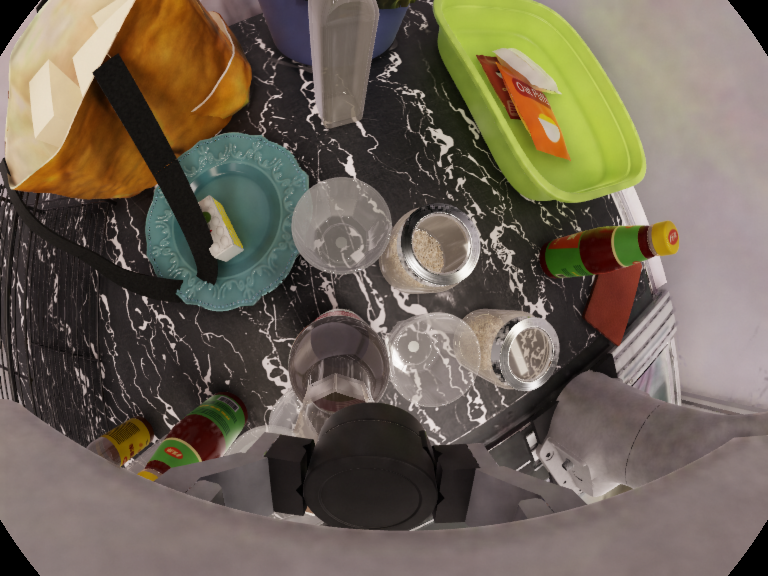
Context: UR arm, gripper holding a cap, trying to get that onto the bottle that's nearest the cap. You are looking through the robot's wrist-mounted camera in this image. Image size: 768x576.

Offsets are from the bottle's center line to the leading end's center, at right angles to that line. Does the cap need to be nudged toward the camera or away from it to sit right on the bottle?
Toward it
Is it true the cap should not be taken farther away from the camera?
Yes
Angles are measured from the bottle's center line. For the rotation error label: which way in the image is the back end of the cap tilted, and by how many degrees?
Left, 9.3°
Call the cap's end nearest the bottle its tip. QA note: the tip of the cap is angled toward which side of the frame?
Right
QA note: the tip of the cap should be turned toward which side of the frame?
Left
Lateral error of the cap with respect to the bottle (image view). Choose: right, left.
Right
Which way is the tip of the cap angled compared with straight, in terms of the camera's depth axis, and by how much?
Toward the camera, 12.3°
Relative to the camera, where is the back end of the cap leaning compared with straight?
Away from the camera
